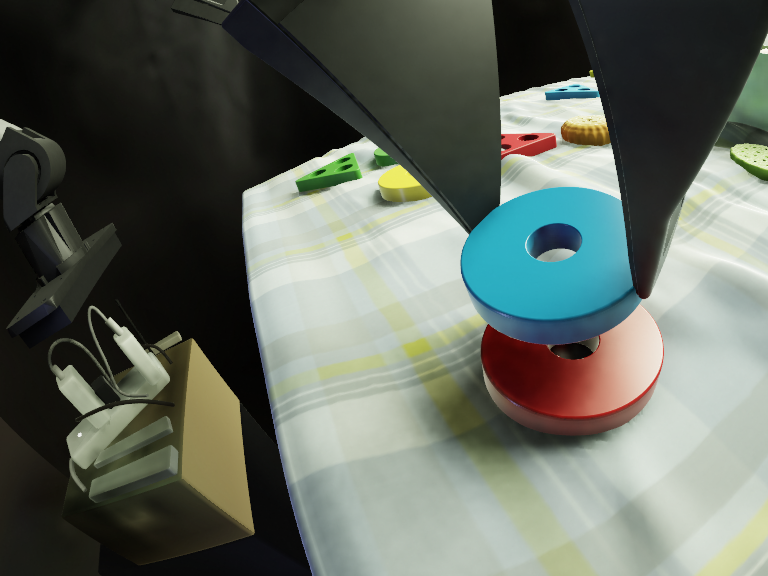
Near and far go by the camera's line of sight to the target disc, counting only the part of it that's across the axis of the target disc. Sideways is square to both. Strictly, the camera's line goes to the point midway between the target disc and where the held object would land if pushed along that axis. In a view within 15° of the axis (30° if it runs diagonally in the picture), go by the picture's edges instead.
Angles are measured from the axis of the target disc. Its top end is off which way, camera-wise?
Toward the camera.

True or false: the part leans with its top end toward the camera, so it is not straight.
True

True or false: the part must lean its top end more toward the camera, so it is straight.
False

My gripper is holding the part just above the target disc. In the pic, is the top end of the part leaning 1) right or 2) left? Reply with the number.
2

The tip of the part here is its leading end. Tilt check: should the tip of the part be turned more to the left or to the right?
left

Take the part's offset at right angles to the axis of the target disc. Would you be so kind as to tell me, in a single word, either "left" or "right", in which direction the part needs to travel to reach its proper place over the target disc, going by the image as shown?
right

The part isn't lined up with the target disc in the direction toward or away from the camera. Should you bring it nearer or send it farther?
Nearer

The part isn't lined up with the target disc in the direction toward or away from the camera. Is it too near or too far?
Too far
